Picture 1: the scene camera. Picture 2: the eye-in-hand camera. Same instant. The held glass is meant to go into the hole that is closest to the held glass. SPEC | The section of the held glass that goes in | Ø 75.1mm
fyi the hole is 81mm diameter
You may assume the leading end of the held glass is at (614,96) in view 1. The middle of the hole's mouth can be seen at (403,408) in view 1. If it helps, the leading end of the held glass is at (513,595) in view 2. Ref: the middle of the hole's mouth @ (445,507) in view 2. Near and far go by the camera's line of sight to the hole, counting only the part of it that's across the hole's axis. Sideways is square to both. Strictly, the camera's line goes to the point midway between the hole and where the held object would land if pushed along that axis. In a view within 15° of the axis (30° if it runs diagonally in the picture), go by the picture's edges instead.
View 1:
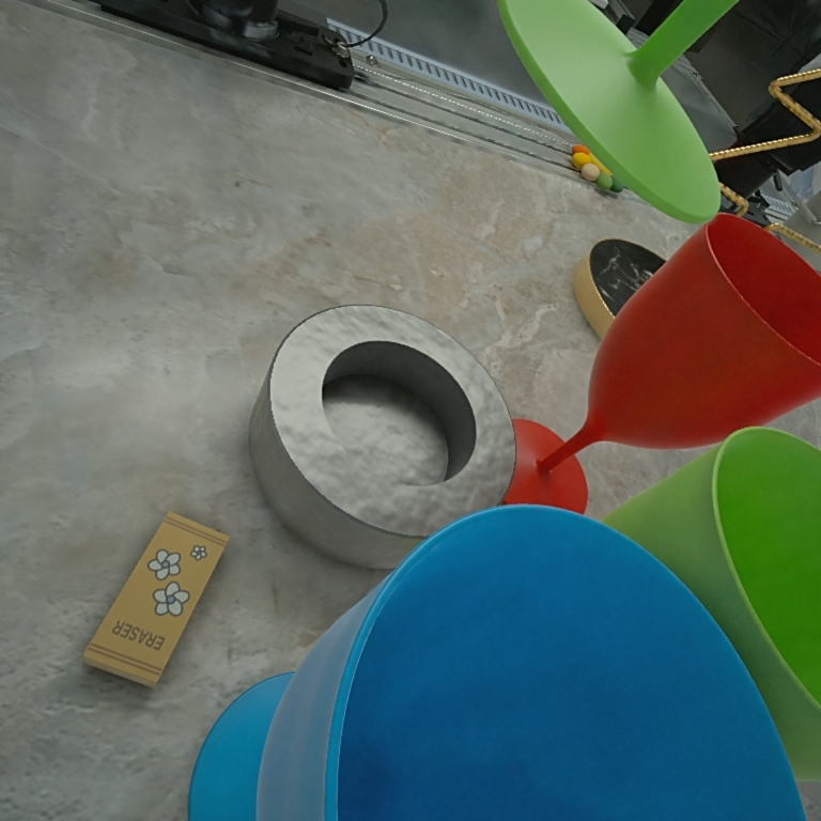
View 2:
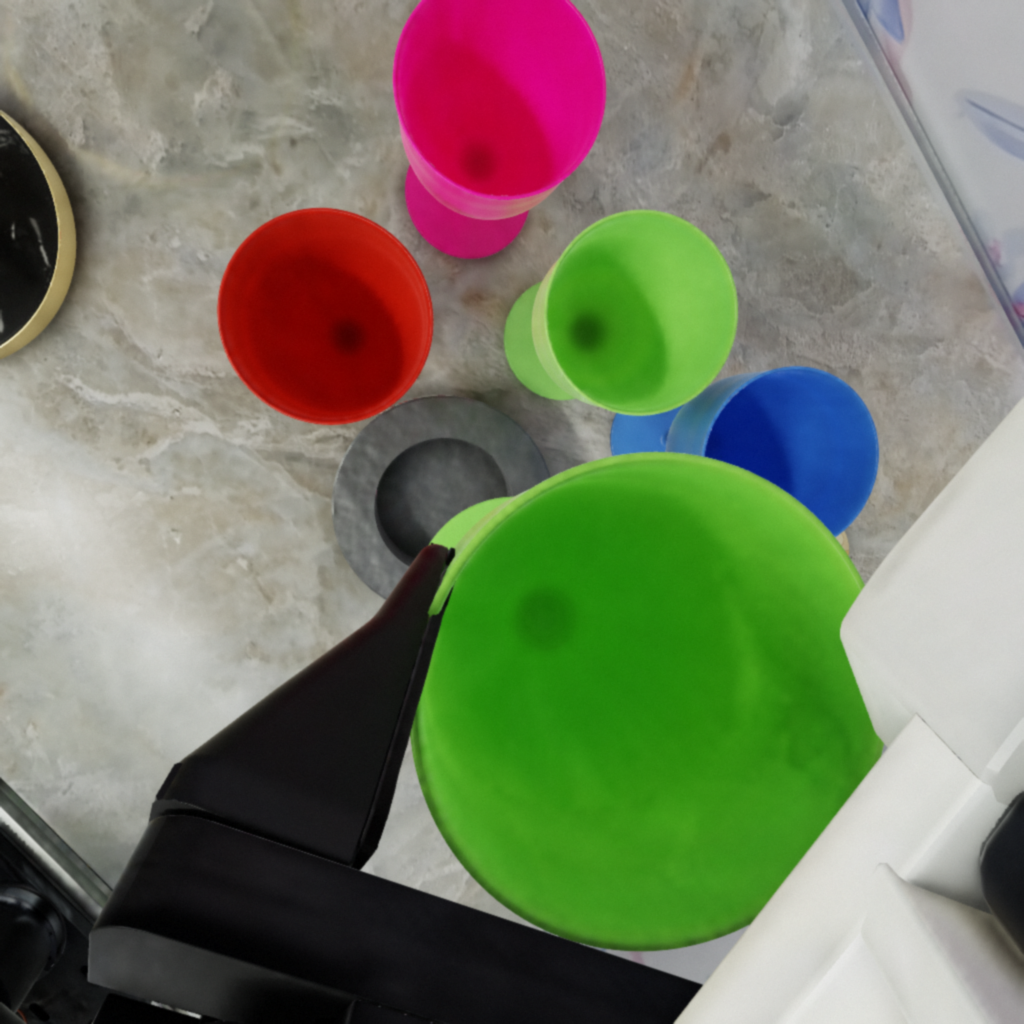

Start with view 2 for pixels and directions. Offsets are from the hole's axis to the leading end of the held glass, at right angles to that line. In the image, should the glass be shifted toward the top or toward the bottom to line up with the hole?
Toward the top
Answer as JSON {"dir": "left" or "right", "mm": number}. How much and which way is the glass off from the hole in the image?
{"dir": "right", "mm": 18.4}
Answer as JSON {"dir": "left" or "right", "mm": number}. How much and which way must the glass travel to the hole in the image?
{"dir": "left", "mm": 18.4}
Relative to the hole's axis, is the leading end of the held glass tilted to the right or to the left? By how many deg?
Left, 1°
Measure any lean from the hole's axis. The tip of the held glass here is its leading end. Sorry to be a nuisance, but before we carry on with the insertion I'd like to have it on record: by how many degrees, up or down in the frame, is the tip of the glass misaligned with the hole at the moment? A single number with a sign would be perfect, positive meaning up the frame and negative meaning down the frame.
-9°
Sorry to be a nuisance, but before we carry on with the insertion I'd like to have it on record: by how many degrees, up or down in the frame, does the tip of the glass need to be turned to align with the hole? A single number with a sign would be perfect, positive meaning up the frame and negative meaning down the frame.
+9°
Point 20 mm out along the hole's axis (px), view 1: (421,385)
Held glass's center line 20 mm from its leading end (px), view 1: (690,20)
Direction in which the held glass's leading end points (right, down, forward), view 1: [-0.55, 0.41, 0.73]
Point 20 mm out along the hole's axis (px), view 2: (446,513)
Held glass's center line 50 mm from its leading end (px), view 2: (536,611)
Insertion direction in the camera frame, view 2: [-0.13, -0.16, 0.98]
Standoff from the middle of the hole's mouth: 159.2 mm
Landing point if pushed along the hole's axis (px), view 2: (476,522)
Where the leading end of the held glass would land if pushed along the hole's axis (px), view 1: (371,424)
